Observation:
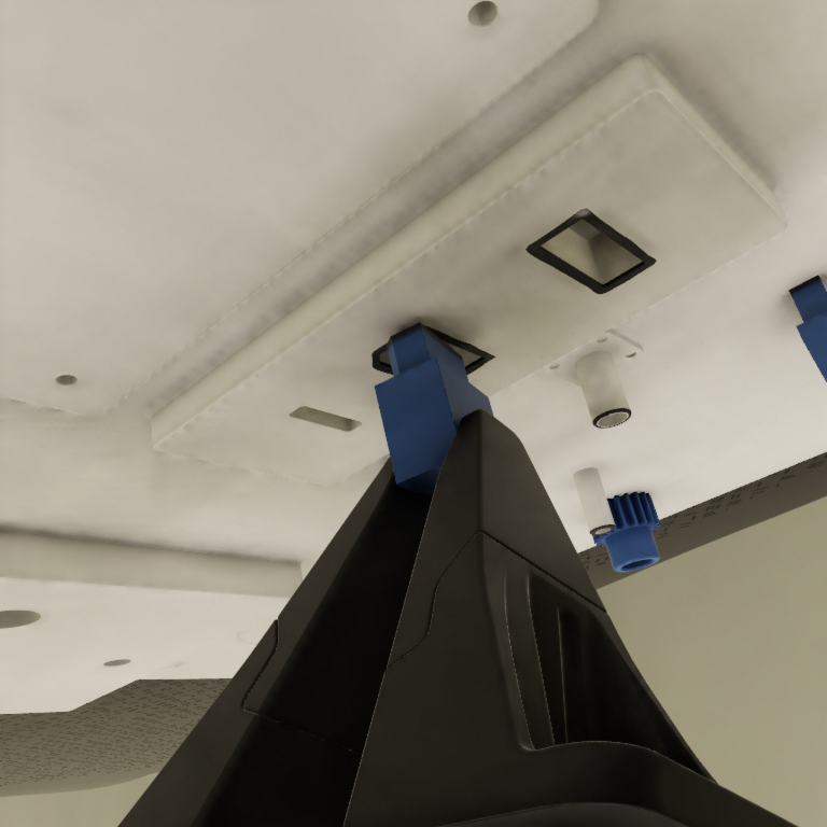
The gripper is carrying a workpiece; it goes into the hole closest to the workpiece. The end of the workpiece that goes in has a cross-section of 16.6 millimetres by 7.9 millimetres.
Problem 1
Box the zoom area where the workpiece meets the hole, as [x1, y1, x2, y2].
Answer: [250, 250, 520, 520]
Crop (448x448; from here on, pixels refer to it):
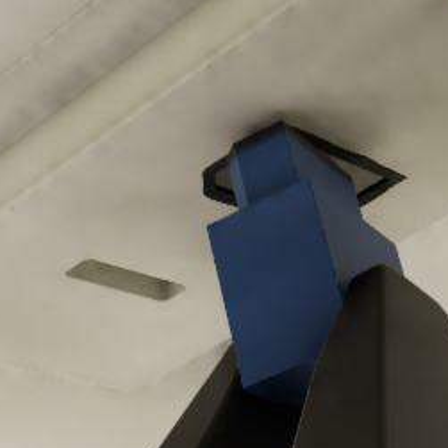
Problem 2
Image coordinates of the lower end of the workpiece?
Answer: (286, 164)
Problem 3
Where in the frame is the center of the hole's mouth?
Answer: (297, 181)
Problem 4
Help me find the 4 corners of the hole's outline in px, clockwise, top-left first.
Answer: (199, 184), (278, 132), (391, 180), (314, 225)
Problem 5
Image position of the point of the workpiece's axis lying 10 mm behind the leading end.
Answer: (307, 245)
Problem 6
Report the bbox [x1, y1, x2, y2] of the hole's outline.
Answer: [199, 132, 391, 225]
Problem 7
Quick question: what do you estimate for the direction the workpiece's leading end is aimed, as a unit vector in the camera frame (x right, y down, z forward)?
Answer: [-0.22, -0.87, 0.44]
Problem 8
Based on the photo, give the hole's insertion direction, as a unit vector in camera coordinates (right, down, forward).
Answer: [-0.19, -0.88, 0.43]
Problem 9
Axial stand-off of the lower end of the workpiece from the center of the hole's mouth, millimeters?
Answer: 2.0 mm
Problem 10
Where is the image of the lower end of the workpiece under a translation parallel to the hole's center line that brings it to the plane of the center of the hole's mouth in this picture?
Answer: (282, 149)
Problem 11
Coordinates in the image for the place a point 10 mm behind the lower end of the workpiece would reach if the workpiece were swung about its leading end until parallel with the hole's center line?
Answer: (305, 246)
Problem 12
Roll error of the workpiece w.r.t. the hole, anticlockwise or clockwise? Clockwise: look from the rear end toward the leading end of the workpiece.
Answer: Clockwise
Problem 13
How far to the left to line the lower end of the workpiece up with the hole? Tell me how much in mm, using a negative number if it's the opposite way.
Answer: -0.8
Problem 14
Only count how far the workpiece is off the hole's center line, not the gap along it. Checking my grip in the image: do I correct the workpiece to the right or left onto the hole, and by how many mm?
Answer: Right, 0.8 mm
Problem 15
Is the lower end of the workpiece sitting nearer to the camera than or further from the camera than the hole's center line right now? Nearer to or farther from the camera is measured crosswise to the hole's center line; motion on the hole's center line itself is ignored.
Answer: Nearer
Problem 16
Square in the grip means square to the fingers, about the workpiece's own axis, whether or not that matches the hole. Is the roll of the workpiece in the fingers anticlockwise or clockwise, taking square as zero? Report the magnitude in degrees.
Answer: 13 deg clockwise
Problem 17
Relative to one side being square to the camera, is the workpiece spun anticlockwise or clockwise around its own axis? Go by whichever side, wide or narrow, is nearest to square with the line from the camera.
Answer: Anticlockwise
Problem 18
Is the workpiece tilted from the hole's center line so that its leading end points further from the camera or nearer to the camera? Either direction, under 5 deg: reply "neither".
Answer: neither
